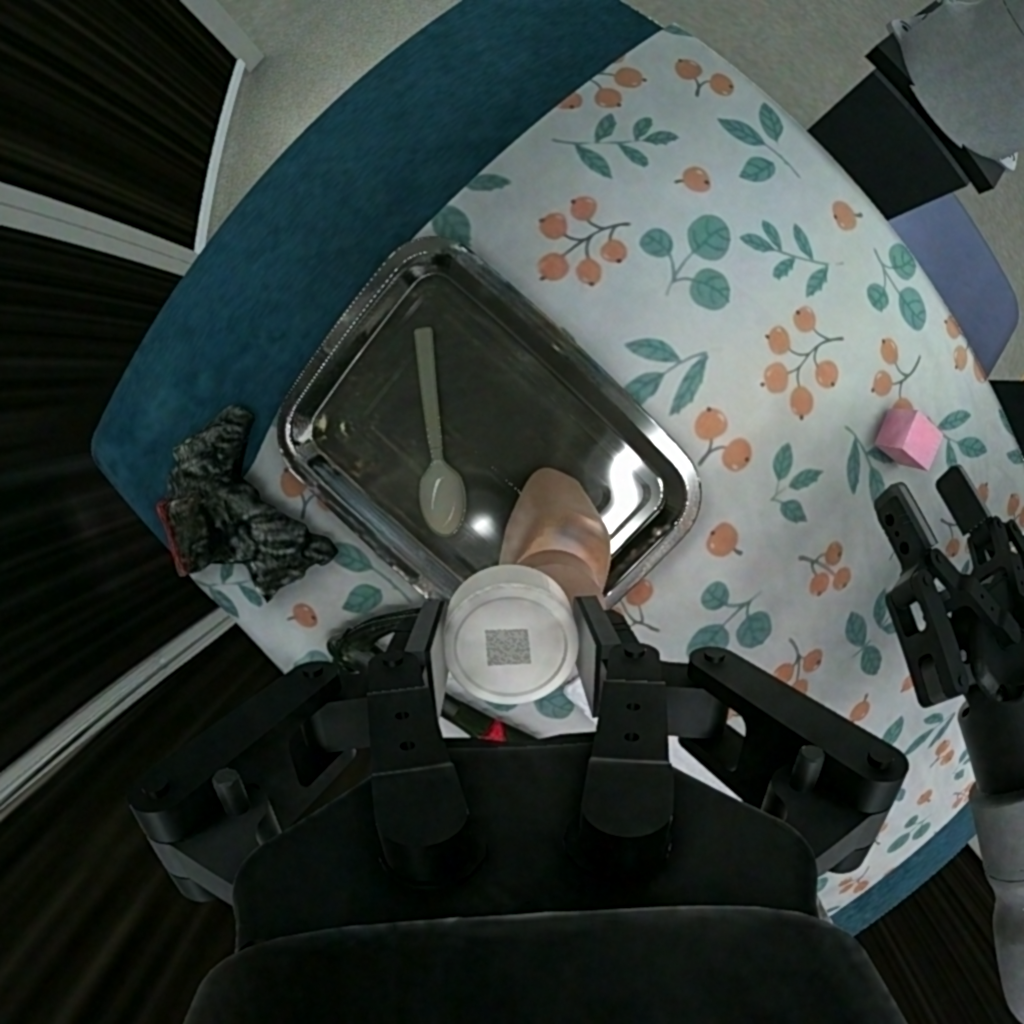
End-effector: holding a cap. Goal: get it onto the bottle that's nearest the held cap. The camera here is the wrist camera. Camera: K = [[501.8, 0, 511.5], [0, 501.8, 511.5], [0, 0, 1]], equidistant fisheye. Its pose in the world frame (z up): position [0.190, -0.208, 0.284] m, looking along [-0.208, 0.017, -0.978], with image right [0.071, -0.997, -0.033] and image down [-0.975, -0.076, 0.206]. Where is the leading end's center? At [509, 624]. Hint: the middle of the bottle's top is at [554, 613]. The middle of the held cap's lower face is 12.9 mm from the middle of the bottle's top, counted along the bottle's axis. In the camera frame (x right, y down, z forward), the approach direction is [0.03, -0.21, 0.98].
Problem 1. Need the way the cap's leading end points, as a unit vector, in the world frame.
[0.00, 0.06, -1.00]

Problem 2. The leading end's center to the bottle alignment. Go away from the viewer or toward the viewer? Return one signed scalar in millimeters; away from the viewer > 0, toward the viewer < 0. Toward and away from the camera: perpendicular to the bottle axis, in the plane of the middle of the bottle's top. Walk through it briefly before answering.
Leading end at [509, 624], bottle at [554, 613]
Gap along the axis ≈ 12.9 mm
Pushed straight on, it lands at [510, 608]
Its miss has a component of 5.8 px toward the viewer
Scale that way ≈ 2.6 px/mm
Offset = 5.8 / 2.6 = 2.2 mm
Final answer: 2.2

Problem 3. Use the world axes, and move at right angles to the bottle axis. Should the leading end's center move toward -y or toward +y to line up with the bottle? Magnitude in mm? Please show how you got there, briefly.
Move to the right ≈ 15.3 mm, along [0.10, -1.00, 0.00]
Move away from the viewer ≈ 2.2 mm, along [-1.00, -0.10, 0.00]
y: 15.3 × -1.0 + 2.2 × -0.1 = -15.5 mm
Final answer: 15.5 mm -y

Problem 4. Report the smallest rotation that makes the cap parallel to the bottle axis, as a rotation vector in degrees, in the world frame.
[-4, 0, 0]

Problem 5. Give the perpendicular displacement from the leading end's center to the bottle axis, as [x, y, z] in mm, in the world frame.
[-0.7, -15.4, 0.0]

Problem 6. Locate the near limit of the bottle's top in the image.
[554, 563]

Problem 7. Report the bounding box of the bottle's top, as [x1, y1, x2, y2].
[502, 564, 605, 659]

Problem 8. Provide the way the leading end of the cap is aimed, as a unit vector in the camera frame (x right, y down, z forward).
[-0.03, -0.21, 0.98]

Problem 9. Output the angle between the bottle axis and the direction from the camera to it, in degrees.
24

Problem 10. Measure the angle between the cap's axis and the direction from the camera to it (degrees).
25

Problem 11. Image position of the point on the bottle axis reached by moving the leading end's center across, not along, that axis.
[556, 629]

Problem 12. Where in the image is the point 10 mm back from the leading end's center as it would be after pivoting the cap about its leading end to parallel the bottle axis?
[508, 637]

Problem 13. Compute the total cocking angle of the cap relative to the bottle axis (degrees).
4
